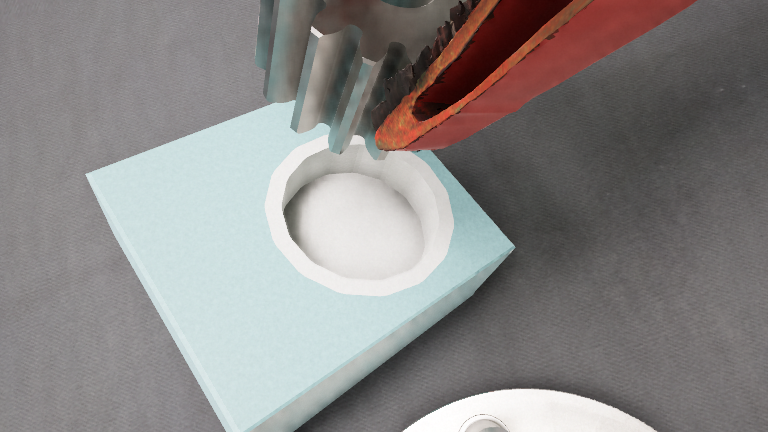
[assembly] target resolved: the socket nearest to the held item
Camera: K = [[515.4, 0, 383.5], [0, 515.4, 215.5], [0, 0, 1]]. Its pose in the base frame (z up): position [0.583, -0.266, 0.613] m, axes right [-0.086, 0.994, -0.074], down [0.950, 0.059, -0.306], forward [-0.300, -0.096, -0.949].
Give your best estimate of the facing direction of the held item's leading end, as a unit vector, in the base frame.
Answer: [0.18, -0.34, -0.93]
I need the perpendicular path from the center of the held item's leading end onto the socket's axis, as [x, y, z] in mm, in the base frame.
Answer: [2.2, 9.0, -1.9]
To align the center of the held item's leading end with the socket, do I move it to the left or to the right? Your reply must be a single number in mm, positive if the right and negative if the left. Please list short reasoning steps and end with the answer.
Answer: Leading end at (359, 73), socket at (362, 207)
Gap along the axis ≈ 47.0 mm
Pushed straight in, it lands at (331, 195)
Its miss has a component of 33.2 px to the left
Scale that way ≈ 3.52 px/mm
Offset = 33.2 / 3.52 = 9.4 mm
So: 9.4
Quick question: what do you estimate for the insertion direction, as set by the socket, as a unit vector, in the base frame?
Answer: [0.25, -0.26, -0.93]
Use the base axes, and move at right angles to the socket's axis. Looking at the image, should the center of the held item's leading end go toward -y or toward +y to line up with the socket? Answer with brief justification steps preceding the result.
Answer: Move to the right ≈ 9.4 mm, along [0.15, 0.96, -0.23]
Move further from the camera ≈ -0.8 mm, along [-0.96, 0.09, -0.28]
y: 9.4 × 0.96 + -0.8 × 0.09 = 9.0 mm
So: +y
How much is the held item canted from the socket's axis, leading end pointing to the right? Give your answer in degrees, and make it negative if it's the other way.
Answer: -5
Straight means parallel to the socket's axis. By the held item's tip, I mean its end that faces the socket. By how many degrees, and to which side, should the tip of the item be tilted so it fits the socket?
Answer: 5° to the right
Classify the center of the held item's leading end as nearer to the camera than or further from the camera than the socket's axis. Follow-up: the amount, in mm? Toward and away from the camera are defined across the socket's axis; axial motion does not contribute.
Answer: further, 0.8 mm
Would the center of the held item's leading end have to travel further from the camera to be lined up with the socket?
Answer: no
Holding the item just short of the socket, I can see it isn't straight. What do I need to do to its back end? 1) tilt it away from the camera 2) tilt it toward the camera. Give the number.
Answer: 1
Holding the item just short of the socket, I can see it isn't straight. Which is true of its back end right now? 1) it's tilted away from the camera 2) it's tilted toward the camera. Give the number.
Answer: 2
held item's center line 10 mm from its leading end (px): (372, 38)
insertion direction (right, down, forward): [-0.21, 0.51, 0.84]
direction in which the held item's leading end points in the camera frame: [-0.28, 0.43, 0.86]
